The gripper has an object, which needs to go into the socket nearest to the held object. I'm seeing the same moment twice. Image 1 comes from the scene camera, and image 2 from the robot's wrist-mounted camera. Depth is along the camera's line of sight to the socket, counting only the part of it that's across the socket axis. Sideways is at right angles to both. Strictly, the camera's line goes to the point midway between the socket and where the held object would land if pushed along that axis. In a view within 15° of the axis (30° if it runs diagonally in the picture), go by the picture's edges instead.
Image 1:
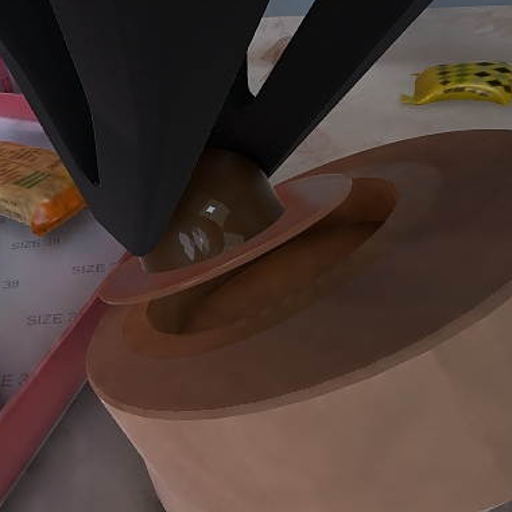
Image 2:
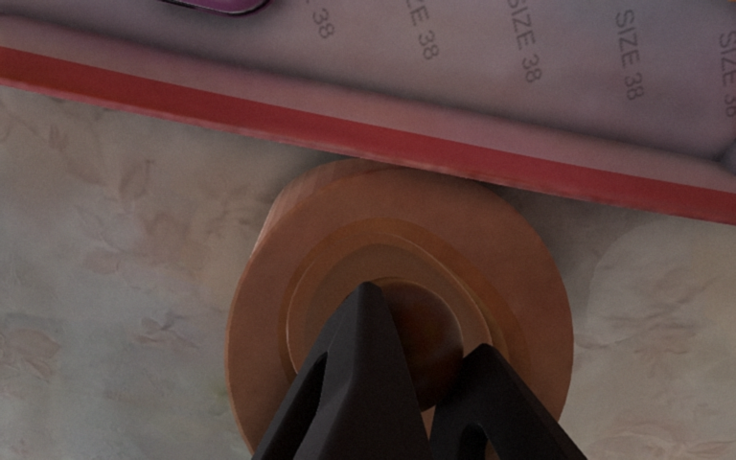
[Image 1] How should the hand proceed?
Tilt the object's rear end 6 degrees left and 3 degrees toward the camera, pivoting on its leading end. Shift the object 5.3 mm right and 3.8 mm away from the camera. Then guide it straight in.
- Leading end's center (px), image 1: (214, 238)
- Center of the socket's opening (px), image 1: (255, 250)
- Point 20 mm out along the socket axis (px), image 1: (202, 167)
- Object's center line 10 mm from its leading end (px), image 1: (191, 191)
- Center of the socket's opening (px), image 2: (413, 346)
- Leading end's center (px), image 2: (397, 339)
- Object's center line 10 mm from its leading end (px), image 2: (416, 350)
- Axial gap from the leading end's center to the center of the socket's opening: 7.6 mm
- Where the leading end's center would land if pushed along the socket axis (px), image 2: (388, 334)
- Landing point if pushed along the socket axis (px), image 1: (234, 269)
